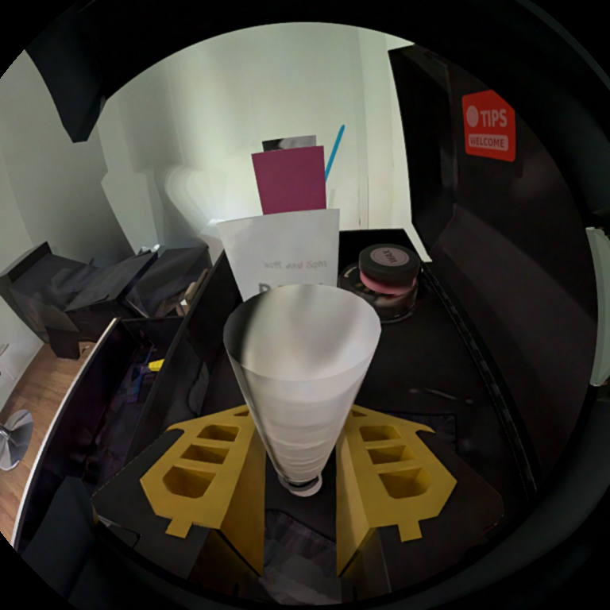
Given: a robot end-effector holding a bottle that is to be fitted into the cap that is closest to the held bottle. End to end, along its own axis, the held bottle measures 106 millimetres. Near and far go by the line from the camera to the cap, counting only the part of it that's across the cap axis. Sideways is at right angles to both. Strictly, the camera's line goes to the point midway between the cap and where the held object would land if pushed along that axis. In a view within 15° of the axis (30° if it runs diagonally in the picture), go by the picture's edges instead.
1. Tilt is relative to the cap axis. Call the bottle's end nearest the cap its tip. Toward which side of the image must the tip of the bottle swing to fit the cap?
Right
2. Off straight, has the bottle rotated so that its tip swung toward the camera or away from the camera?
Away from the camera
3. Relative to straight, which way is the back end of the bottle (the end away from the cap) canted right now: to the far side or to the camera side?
Camera side
